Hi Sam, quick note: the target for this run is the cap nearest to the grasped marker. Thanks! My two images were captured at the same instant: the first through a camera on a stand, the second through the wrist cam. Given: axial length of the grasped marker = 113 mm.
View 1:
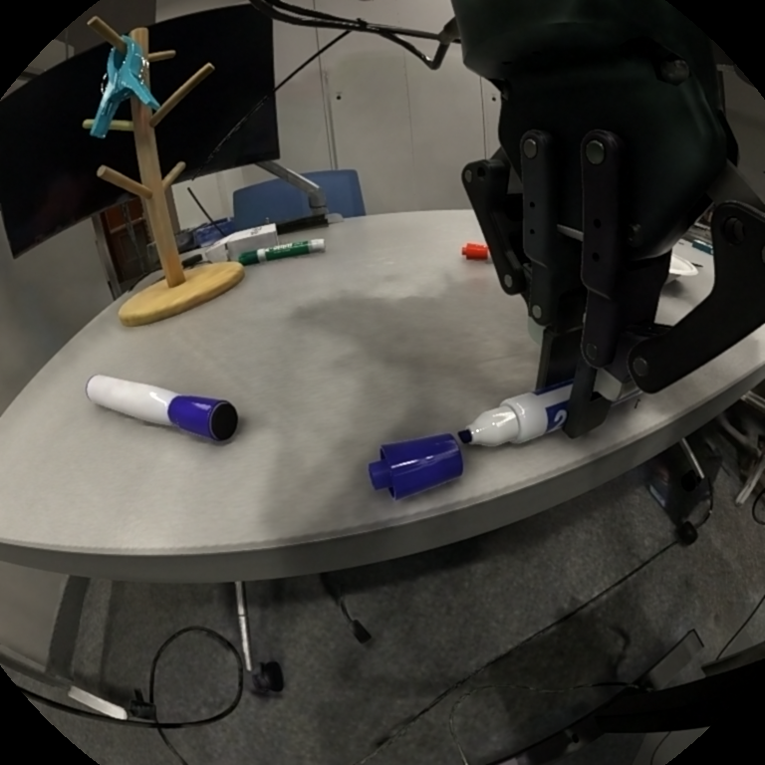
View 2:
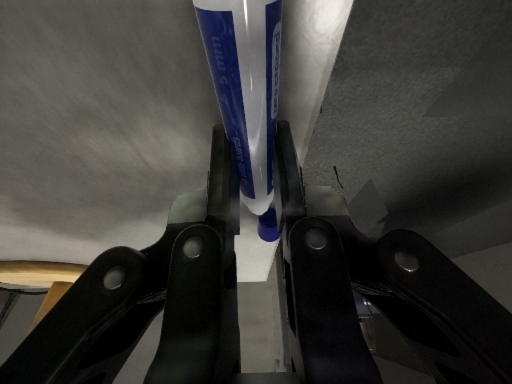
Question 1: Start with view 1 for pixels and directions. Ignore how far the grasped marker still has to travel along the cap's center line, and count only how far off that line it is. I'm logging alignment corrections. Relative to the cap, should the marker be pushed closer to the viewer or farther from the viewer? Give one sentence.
It should be pushed closer to the viewer.

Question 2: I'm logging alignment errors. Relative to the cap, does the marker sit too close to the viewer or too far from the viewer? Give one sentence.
It sits too far from the viewer.

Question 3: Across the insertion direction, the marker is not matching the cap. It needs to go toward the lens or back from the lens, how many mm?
Toward the lens, 4.0 mm.

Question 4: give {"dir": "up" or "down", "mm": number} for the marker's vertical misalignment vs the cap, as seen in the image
{"dir": "up", "mm": 5.2}

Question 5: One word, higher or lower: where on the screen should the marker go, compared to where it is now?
lower
